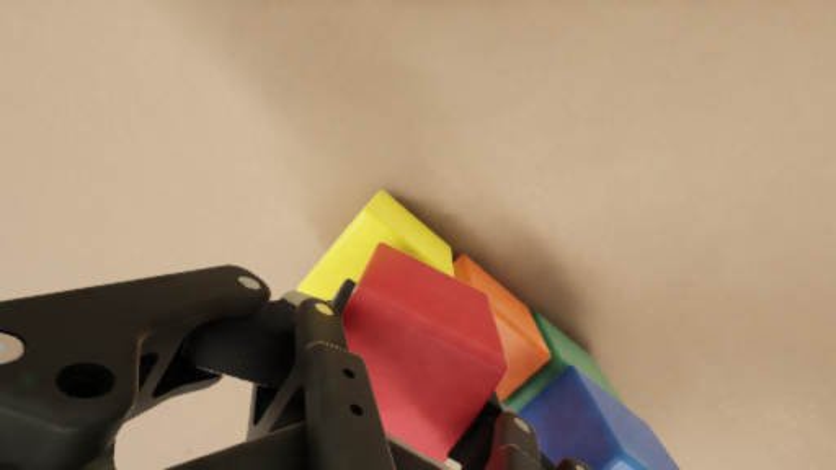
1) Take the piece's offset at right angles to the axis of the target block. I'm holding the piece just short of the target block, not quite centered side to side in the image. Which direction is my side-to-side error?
Rightward.
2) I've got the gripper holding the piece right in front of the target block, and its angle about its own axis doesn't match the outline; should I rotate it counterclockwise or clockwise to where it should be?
Rotate it 14° clockwise.
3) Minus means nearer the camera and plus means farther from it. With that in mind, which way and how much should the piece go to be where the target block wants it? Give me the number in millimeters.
-6 mm
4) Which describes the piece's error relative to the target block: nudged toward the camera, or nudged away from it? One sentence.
It's nudged away from the camera.
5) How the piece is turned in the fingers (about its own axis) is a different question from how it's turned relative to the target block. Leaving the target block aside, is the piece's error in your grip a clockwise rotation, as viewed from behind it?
No
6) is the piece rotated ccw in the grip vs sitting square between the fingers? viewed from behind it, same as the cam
yes
